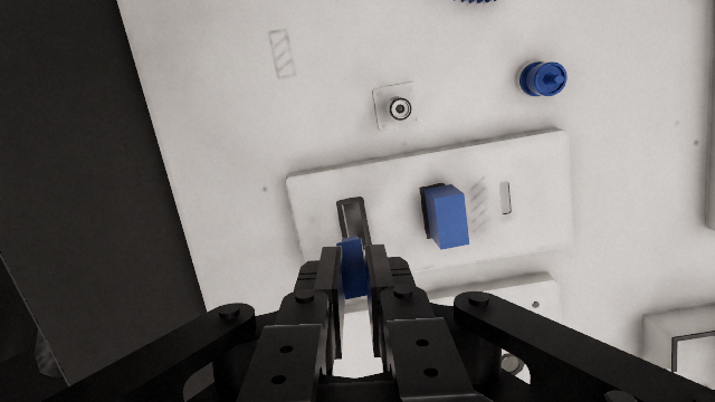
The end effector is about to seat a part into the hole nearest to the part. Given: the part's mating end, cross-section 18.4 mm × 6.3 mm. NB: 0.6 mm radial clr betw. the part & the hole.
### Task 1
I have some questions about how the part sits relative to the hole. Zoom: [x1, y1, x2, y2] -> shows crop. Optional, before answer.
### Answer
[300, 160, 470, 330]
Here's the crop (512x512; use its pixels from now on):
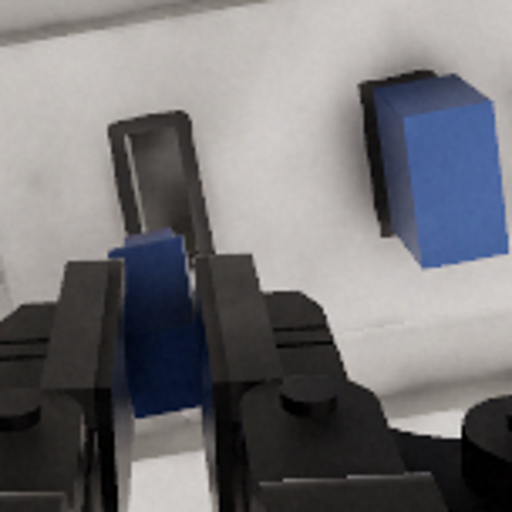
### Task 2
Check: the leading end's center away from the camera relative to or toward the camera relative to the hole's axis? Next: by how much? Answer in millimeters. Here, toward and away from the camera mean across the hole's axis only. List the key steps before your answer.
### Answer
Leading end at (161, 298), hole at (161, 196)
Gap along the axis ≈ 17.1 mm
Pushed straight in, it lands at (160, 252)
Its miss has a component of 56.3 px away from the camera
Scale that way ≈ 6.65 px/mm
Offset = 56.3 / 6.65 = 8.5 mm
Answer: Away, 8.5 mm
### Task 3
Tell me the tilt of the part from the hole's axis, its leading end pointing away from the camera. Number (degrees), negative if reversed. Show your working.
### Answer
If it were straight, the part would be seen about 23° from end-on
It's seen about 18° from end-on
Its back end leans 23 - 18 = 5° toward the camera, so its leading end points away from the camera
Answer: +5
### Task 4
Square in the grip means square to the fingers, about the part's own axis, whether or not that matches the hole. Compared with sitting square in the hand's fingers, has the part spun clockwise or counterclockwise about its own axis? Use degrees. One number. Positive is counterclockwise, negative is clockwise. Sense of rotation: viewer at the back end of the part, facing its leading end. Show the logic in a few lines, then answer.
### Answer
Across its leading end, its midline runs from (138, 303) to (185, 294)
Square in the fingers, that would run from (137, 300) to (186, 297)
So it's rolled about 9° counterclockwise
Answer: +9
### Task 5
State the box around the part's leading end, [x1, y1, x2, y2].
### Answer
[123, 227, 199, 369]
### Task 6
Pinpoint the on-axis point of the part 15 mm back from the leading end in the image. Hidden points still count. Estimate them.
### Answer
(163, 336)
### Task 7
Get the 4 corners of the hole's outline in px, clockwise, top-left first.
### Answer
(122, 135), (176, 126), (199, 255), (147, 264)
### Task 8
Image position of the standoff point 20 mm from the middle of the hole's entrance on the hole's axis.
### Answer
(162, 245)
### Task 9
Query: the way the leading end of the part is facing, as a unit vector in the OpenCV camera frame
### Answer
[-0.02, -0.18, 0.98]
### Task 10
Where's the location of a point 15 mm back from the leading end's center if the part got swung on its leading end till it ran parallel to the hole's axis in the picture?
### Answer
(162, 347)
